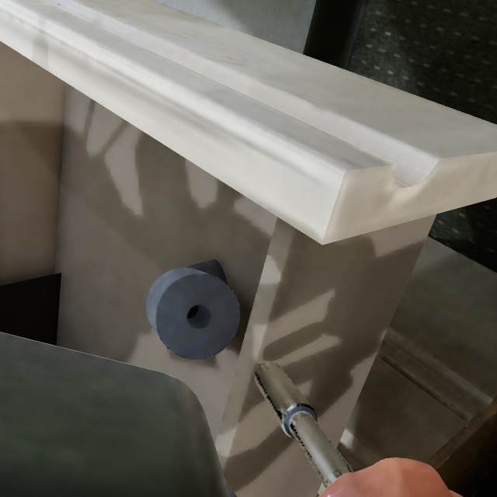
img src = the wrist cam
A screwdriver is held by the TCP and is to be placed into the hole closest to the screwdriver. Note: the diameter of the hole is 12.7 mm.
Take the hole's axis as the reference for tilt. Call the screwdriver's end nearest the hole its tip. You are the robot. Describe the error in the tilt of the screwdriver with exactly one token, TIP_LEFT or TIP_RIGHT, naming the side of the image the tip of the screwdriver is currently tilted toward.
TIP_RIGHT

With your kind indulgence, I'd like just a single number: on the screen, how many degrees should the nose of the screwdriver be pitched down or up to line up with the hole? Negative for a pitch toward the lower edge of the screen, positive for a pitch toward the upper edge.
-3°
